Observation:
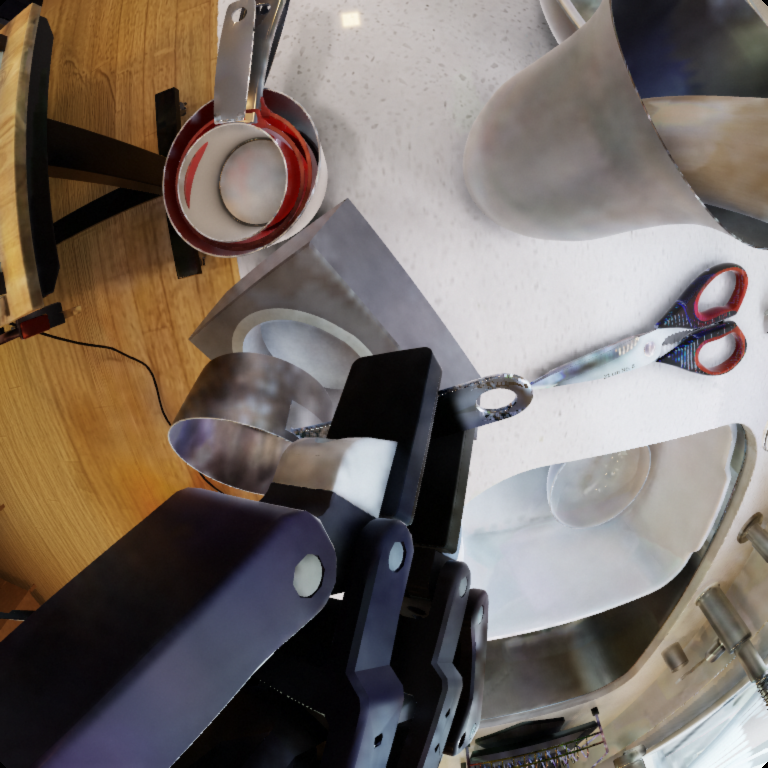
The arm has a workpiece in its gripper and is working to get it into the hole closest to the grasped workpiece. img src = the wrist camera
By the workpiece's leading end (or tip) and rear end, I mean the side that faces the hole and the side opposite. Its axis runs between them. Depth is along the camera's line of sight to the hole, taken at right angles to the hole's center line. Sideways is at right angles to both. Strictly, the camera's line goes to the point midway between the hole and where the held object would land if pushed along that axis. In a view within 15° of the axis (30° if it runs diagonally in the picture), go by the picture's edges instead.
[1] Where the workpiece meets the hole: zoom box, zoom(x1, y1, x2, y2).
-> zoom(140, 180, 470, 510)
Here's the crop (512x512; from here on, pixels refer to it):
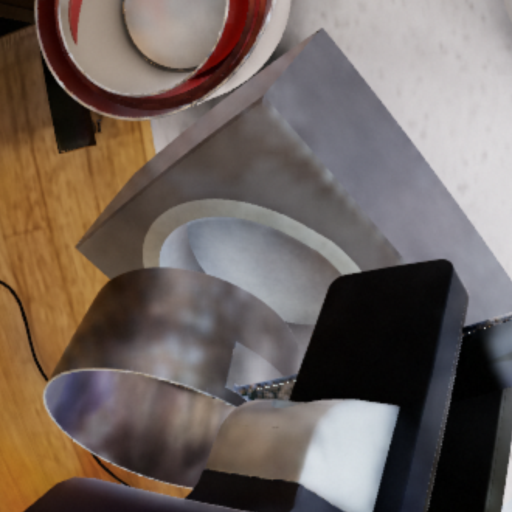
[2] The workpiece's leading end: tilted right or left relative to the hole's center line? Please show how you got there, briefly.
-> Leading end at (194,338)
20 mm back along its center line: (172,411)
If it were straight, that would be at (159,407)
The difference has a component of 14.2 px right
At about 4.52 px/mm, that's 14.2 / 4.52 = 3.1 mm
Its rear end leans asin(3.1 / 20) = 9° that way, so its leading end points left
Final answer: left
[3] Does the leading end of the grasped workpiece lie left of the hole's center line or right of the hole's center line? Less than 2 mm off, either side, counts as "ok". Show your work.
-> Leading end at (194,338), hole at (256,301)
Gap along the axis ≈ 17.5 mm
Pushed straight in, it lands at (223,285)
Its miss has a component of 36.4 px left
Scale that way ≈ 3.9 px/mm
Offset = 36.4 / 3.9 = 9.3 mm
Final answer: left
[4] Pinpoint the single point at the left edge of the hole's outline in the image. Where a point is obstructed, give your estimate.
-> (161,250)
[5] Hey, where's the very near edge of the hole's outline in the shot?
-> (294,236)
